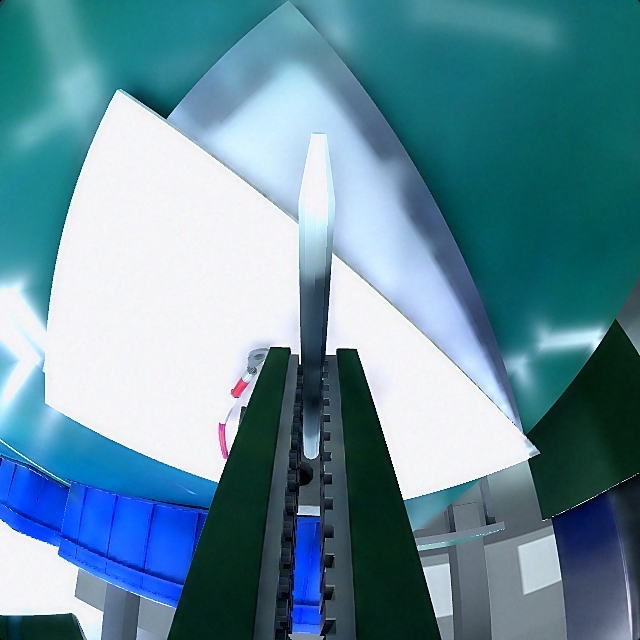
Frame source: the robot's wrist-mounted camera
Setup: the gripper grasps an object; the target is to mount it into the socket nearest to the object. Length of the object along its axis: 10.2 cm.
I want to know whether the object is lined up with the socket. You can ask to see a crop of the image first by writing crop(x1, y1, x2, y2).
crop(260, 420, 370, 530)
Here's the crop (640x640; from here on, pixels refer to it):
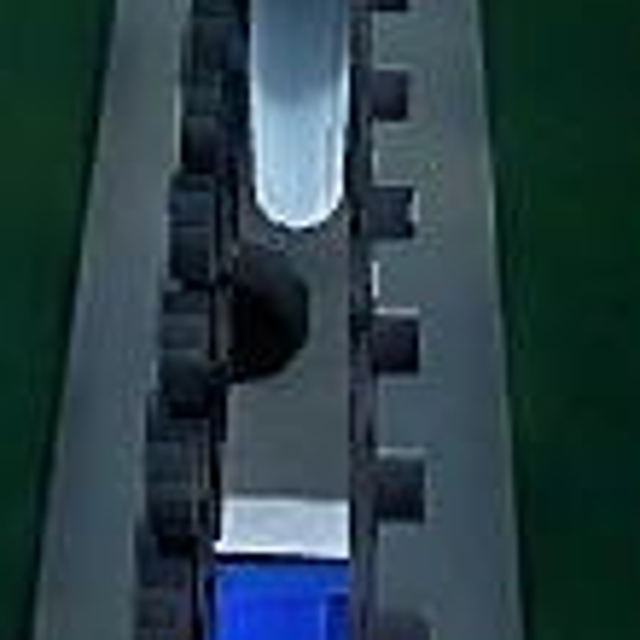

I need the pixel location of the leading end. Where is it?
(298, 194)

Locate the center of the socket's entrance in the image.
(230, 309)

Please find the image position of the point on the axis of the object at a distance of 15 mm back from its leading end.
(299, 98)

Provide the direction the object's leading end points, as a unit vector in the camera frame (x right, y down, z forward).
[-0.03, 0.72, 0.69]

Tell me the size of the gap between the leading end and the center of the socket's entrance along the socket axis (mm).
15

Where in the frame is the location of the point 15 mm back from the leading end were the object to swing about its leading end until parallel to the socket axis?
(333, 103)

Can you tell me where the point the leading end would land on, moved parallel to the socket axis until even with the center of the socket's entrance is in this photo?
(270, 264)

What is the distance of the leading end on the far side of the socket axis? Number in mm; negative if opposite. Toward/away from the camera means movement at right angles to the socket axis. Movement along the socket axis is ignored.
+4

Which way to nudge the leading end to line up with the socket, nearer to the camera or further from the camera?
Nearer

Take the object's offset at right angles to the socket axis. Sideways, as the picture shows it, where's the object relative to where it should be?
Too far right

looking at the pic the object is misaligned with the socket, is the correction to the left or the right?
to the left

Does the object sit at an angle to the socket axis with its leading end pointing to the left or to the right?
Right
